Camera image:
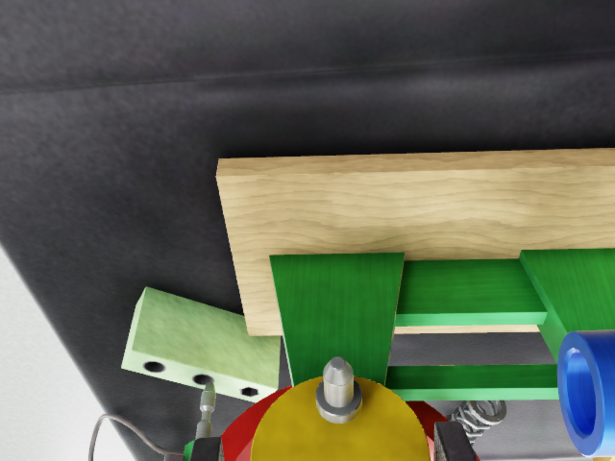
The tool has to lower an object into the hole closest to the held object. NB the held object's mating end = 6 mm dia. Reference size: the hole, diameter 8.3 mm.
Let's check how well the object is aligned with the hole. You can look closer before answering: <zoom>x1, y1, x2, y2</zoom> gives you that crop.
<zoom>170, 361, 270, 461</zoom>
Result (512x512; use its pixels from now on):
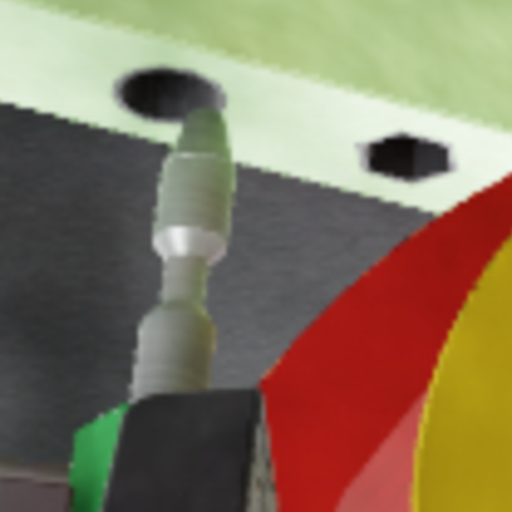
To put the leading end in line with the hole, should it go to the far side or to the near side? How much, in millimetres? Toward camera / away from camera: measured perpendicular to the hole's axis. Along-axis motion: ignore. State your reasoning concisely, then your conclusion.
Leading end at (206, 115), hole at (169, 95)
Gap along the axis ≈ 1.8 mm
Pushed straight in, it lands at (209, 95)
Its miss has a component of 4.5 px to the near side
Scale that way ≈ 6.06 px/mm
Offset = 4.5 / 6.06 = 0.7 mm
=> far side, 0.7 mm
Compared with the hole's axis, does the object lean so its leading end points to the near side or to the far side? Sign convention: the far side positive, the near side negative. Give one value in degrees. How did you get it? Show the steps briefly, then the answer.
Leading end at (206, 115)
20 mm back along its center line: (177, 341)
If it were straight, that would be at (177, 340)
The difference has a component of 0.9 px to the far side
At about 5.73 px/mm, that's 0.9 / 5.73 = 0.2 mm
Its rear end leans asin(0.2 / 20) = 1° that way, so its leading end points to the near side
=> -1
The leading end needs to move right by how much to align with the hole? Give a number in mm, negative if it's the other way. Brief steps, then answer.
Leading end at (206, 115), hole at (169, 95)
Gap along the axis ≈ 1.8 mm
Pushed straight in, it lands at (209, 95)
Its miss has a component of 39.5 px right
Scale that way ≈ 12.05 px/mm
Offset = 39.5 / 12.05 = 3.3 mm
=> -3.3
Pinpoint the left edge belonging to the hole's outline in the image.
(119, 90)
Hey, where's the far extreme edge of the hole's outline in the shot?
(166, 120)
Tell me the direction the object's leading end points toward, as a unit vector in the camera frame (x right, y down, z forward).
[0.02, -0.74, 0.67]
